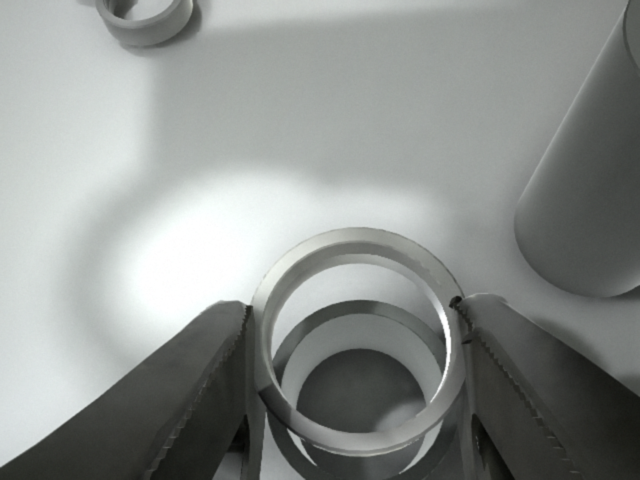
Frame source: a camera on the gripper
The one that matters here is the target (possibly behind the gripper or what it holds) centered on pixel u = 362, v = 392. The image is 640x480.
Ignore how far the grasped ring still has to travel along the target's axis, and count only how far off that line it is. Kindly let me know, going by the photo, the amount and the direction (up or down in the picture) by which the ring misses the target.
Up, 4.8 mm
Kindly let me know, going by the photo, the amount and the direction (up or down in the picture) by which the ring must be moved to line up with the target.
Down, 4.8 mm
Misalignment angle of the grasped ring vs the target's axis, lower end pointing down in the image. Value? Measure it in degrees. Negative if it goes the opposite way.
-1.3
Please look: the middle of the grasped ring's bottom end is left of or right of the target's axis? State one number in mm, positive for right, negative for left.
-0.4
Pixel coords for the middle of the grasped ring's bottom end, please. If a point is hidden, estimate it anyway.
(358, 346)
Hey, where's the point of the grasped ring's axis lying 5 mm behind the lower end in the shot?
(357, 337)
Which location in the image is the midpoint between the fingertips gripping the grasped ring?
(358, 335)
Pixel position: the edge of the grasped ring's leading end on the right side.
(463, 344)
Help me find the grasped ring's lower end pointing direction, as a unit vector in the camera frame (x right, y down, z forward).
[0.07, 0.37, 0.92]
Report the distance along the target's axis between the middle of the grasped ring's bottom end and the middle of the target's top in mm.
Unclear when looking along the axis: about 3 to 14 mm. A side view would settle it.
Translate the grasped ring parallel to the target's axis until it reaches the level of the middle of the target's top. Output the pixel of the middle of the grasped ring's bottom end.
(358, 356)
